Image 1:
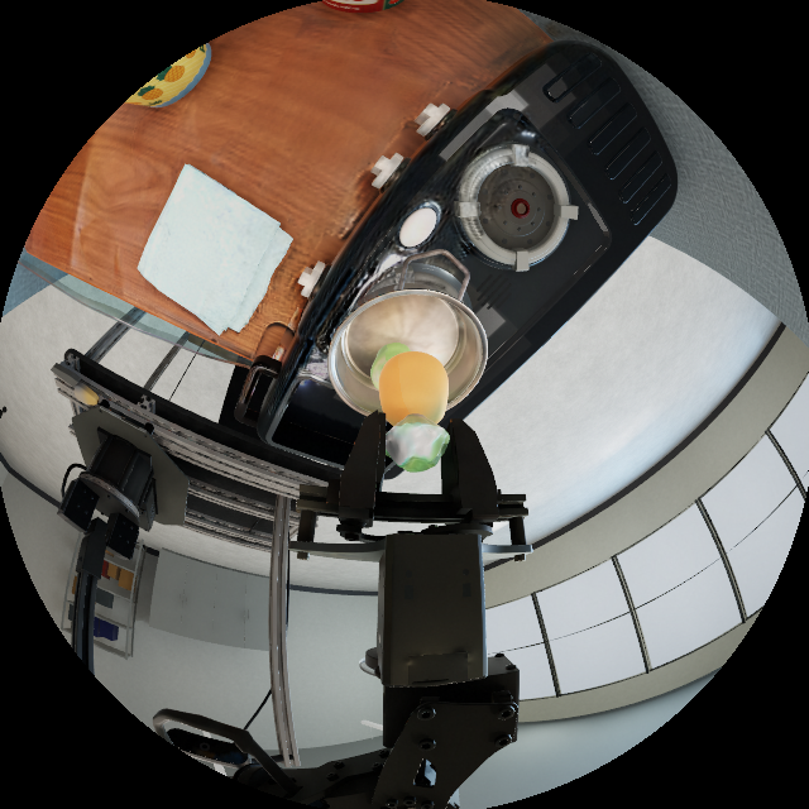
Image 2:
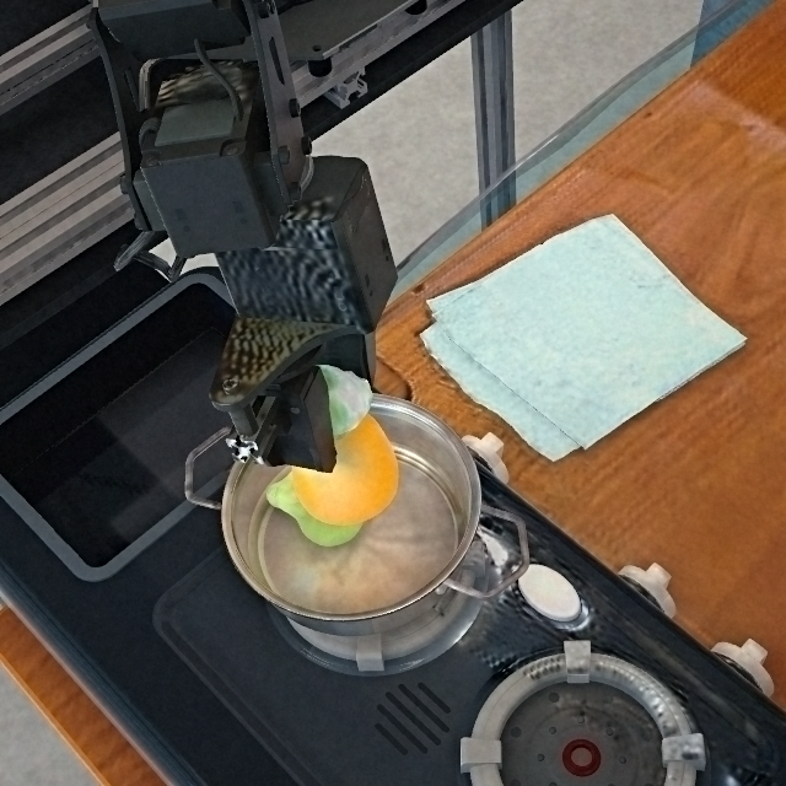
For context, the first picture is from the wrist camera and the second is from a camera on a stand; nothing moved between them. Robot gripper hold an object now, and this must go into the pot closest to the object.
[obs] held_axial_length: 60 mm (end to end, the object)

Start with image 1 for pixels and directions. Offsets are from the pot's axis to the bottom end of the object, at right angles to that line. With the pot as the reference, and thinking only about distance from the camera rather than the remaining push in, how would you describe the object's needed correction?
Further from the camera

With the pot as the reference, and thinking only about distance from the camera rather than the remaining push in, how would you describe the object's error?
Closer to the camera than the target

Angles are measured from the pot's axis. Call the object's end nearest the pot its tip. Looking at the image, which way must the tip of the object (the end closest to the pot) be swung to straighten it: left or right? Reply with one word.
left

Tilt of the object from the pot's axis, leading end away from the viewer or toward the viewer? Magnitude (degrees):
toward, 2.9°

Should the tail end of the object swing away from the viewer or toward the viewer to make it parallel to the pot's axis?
toward
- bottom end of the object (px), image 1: (413, 374)
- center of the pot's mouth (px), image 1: (410, 366)
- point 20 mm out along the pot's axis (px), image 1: (416, 387)
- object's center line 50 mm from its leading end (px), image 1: (415, 447)
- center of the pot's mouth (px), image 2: (349, 500)
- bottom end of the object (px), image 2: (349, 488)
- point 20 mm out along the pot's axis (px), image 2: (343, 473)
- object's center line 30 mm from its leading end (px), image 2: (335, 435)
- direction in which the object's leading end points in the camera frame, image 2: [0.15, 0.68, 0.72]
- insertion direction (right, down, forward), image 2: [0.09, 0.57, 0.81]
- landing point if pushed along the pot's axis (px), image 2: (352, 501)
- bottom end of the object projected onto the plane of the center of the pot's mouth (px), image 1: (410, 365)
